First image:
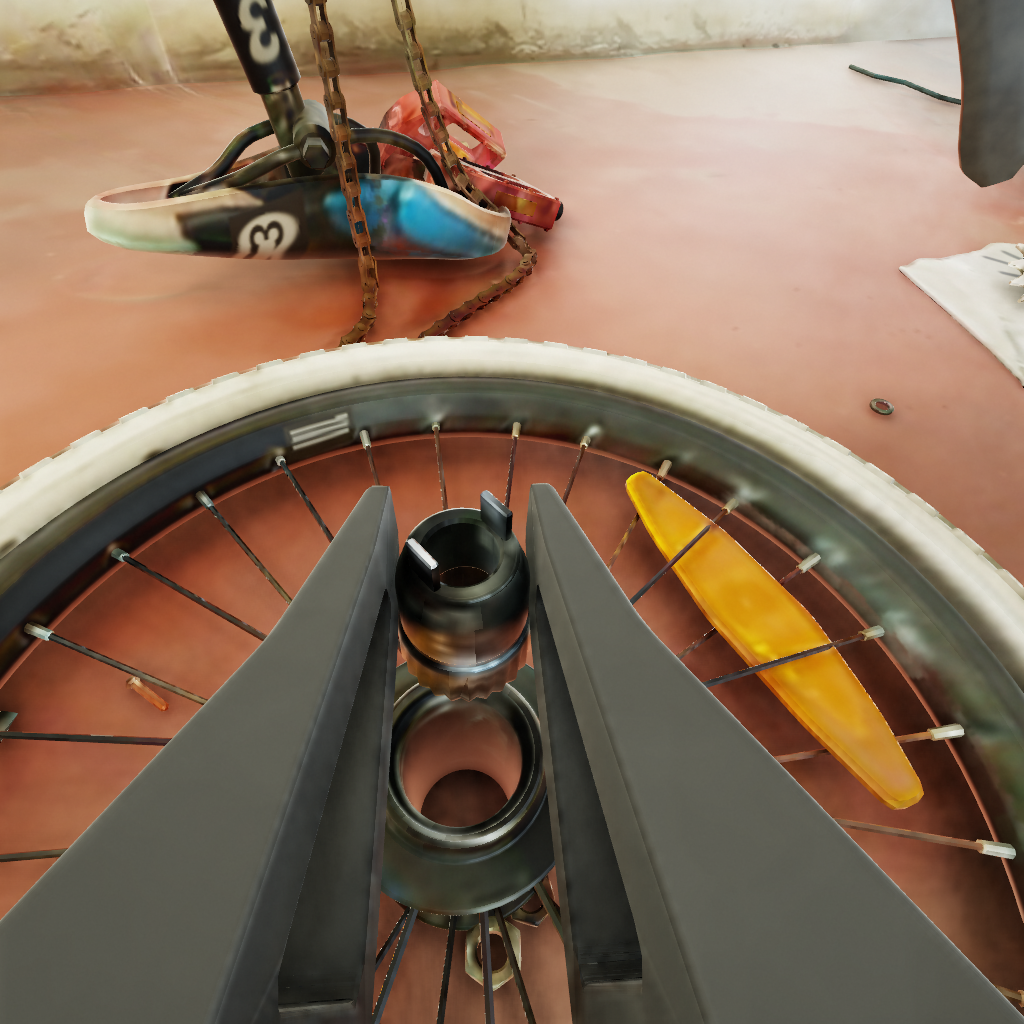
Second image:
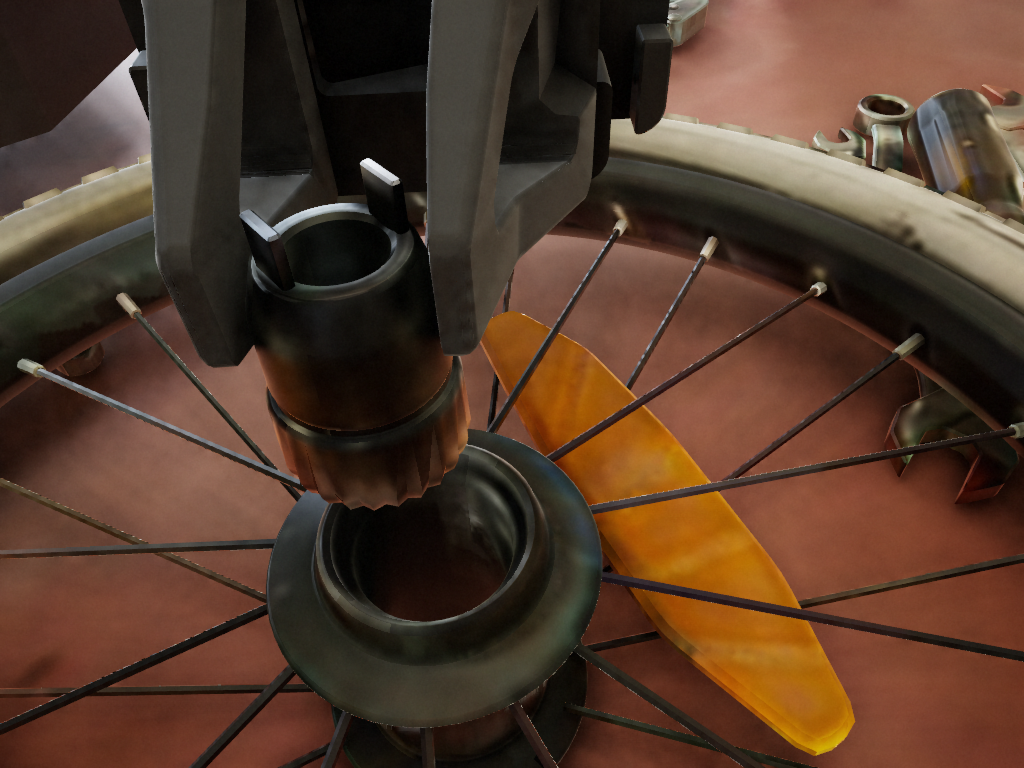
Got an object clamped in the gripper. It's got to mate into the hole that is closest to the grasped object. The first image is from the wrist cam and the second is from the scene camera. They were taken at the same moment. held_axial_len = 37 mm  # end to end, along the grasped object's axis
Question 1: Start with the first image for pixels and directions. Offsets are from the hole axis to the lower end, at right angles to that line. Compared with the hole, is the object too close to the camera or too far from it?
Too far
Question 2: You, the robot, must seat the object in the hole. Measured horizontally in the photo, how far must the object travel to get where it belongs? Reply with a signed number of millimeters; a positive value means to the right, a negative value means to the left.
-2.6 mm
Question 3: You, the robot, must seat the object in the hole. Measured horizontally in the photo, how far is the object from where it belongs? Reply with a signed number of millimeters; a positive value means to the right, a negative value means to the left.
+2.6 mm
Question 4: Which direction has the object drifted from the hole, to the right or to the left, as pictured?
It has drifted to the right.
